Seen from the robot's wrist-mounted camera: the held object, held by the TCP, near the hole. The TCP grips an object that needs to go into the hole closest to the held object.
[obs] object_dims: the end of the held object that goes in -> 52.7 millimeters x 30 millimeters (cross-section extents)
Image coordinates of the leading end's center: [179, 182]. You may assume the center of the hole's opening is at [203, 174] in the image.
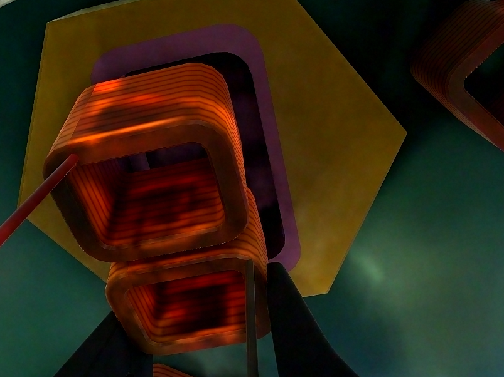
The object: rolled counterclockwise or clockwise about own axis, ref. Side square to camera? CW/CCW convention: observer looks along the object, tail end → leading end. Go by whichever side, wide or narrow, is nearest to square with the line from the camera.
Counterclockwise
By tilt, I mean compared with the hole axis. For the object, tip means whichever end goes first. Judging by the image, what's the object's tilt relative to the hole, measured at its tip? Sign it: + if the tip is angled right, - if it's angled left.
-4°
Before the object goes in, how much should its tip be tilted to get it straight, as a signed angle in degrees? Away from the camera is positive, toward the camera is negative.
+9°
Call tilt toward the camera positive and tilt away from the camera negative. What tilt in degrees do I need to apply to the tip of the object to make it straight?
-9°
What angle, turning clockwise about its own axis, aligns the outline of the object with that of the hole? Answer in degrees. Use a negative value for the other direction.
0
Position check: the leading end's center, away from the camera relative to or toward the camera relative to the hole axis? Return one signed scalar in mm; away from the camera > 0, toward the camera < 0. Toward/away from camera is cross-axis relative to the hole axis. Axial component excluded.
-0.8
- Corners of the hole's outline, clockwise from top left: [102, 77], [245, 45], [289, 257], [168, 278]
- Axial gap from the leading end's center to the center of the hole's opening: 7.4 mm
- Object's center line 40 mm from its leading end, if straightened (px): [151, 317]
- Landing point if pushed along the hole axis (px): [182, 168]
